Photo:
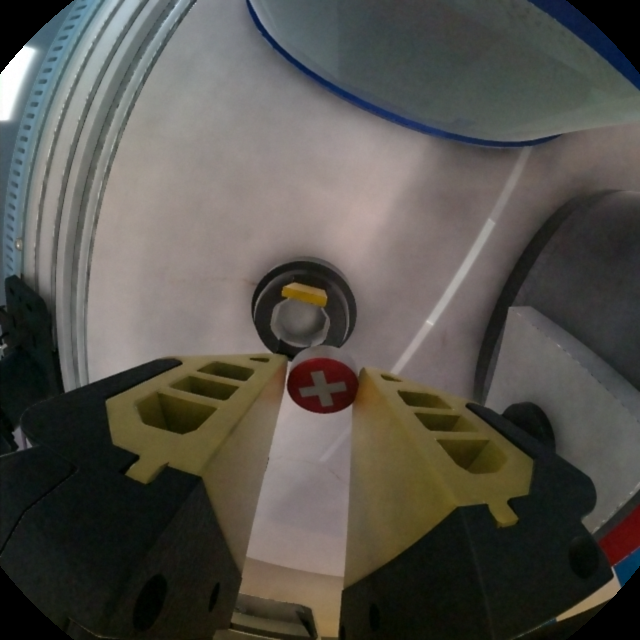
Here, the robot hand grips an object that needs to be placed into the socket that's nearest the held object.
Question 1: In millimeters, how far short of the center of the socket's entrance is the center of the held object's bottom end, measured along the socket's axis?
37.1 mm

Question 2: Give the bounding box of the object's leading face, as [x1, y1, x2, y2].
[290, 344, 358, 398]

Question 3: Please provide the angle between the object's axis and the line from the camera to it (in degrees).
38 degrees

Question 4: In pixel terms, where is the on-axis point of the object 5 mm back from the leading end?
[323, 383]

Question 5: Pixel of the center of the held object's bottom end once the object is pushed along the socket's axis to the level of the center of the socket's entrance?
[328, 325]

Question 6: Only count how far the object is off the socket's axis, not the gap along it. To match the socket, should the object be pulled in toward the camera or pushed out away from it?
Pushed out

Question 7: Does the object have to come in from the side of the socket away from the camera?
No

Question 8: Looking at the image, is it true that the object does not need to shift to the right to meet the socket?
Yes

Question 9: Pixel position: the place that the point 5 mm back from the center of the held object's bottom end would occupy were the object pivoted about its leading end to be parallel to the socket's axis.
[323, 382]

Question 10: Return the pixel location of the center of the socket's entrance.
[298, 328]

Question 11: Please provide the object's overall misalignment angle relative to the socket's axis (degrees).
4 degrees
